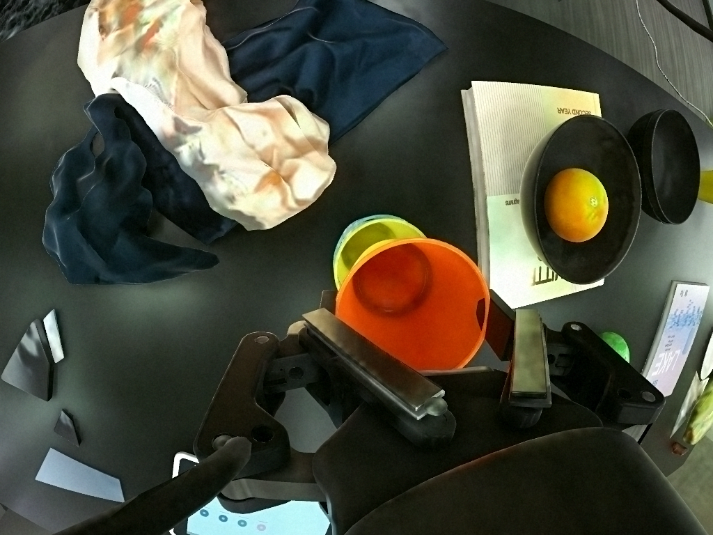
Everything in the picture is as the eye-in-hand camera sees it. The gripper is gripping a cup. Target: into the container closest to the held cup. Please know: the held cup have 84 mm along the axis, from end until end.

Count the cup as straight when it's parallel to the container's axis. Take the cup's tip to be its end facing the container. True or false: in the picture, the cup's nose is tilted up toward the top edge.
False
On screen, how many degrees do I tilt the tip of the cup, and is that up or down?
2°, up
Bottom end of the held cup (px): x=392, y=278
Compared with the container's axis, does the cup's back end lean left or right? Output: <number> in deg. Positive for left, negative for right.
5
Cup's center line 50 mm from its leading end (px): x=403, y=298
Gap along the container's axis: 9.4 mm
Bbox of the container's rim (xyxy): [337, 221, 433, 317]
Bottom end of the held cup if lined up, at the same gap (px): x=389, y=274
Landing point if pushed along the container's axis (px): x=389, y=274
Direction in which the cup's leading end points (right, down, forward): [-0.03, -0.20, 0.98]
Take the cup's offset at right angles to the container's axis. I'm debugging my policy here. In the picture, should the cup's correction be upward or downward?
Upward
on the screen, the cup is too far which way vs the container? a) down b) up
a
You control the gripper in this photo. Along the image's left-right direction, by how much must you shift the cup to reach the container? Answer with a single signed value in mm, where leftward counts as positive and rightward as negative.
+2.1 mm
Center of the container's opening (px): x=386, y=271
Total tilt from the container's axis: 6°
